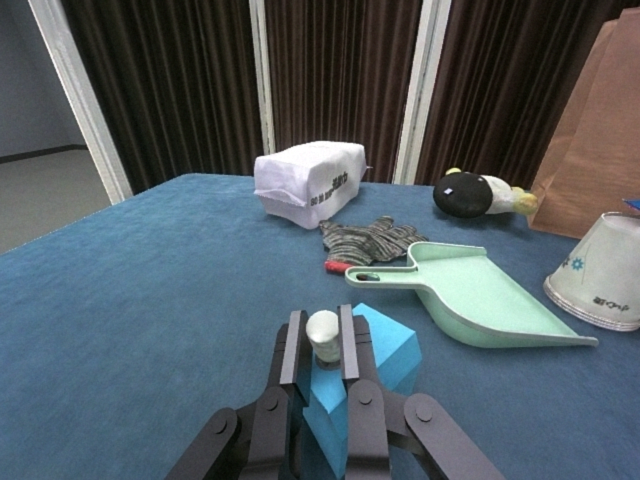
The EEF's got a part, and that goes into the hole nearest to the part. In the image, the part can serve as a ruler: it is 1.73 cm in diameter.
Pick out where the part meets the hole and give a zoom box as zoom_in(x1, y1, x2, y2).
zoom_in(280, 300, 390, 410)
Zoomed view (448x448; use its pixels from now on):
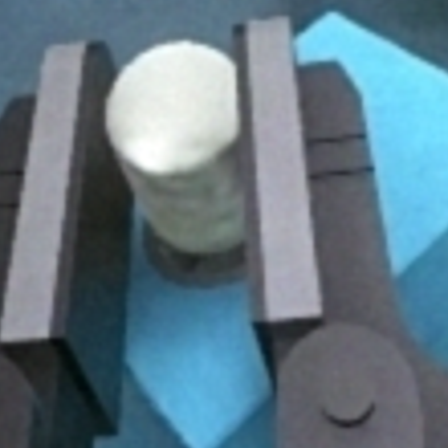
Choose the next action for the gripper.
Tilt the part's tail end 19° away from the viewer, pivoting on its leading end. Then push it straight in.
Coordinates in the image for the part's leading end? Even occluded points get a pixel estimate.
(207, 190)
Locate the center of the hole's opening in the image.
(221, 215)
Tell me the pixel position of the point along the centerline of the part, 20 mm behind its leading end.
(177, 108)
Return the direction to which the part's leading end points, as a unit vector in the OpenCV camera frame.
[0.21, 0.75, 0.63]
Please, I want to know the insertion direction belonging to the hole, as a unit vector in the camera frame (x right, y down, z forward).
[0.33, 0.88, 0.35]
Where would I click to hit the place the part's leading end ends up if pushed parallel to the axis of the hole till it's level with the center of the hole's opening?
(219, 218)
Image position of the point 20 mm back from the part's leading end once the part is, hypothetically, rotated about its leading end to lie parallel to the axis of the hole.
(157, 73)
